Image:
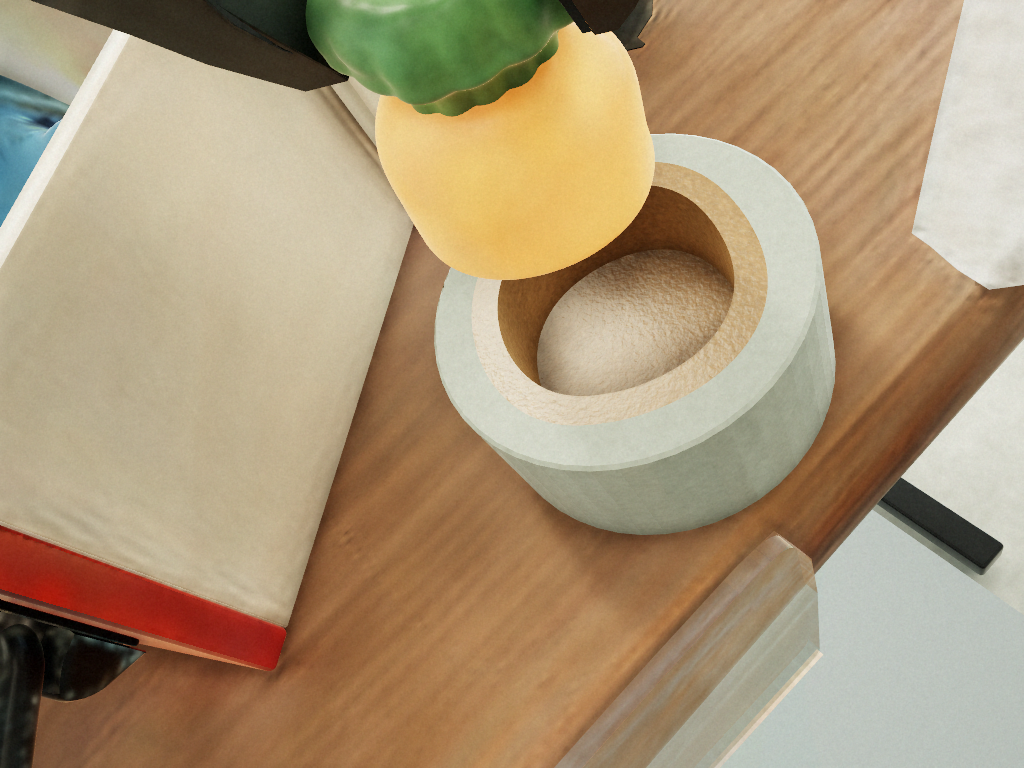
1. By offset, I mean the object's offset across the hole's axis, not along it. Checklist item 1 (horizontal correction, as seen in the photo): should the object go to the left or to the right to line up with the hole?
Right

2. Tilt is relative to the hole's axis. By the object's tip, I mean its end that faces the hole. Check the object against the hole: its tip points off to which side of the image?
Left

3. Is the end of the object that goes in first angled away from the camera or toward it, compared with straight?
away

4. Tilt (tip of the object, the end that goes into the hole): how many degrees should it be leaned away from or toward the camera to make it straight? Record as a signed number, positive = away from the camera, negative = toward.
-8°

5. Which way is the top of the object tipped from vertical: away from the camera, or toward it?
toward

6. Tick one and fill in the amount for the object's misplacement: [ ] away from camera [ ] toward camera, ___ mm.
Away from camera, 7.5 mm
